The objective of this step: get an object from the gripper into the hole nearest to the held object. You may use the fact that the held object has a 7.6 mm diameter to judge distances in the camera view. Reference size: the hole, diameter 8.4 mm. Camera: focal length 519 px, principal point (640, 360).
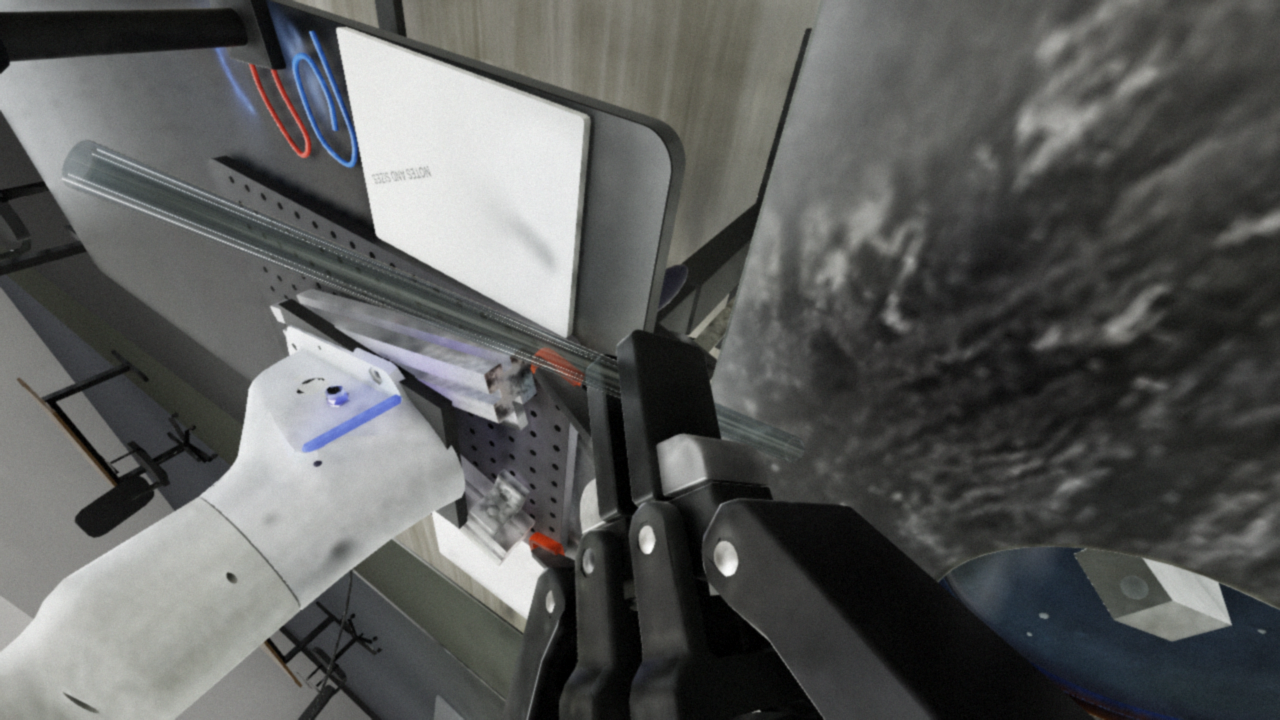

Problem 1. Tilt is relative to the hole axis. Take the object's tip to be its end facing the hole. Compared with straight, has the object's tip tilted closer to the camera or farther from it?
Farther from the camera.

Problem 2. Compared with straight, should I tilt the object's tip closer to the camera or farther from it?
Closer to the camera.

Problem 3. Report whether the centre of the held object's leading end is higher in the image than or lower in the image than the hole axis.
lower

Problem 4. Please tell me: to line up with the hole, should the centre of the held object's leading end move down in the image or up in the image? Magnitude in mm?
up, 1 mm

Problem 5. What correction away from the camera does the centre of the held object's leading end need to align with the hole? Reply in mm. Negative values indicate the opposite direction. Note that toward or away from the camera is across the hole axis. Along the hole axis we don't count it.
0

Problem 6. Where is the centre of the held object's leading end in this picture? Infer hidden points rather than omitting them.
(794, 450)

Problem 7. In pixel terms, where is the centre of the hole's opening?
(1134, 587)

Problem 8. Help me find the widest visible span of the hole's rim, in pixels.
29 px

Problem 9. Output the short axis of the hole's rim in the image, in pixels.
22 px

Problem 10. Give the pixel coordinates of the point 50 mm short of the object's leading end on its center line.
(645, 390)

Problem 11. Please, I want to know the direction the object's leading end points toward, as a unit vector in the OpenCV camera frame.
[0.82, 0.35, 0.44]

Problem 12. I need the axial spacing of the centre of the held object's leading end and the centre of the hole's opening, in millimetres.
166 mm

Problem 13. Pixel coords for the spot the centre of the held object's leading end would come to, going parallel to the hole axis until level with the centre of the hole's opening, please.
(1132, 589)
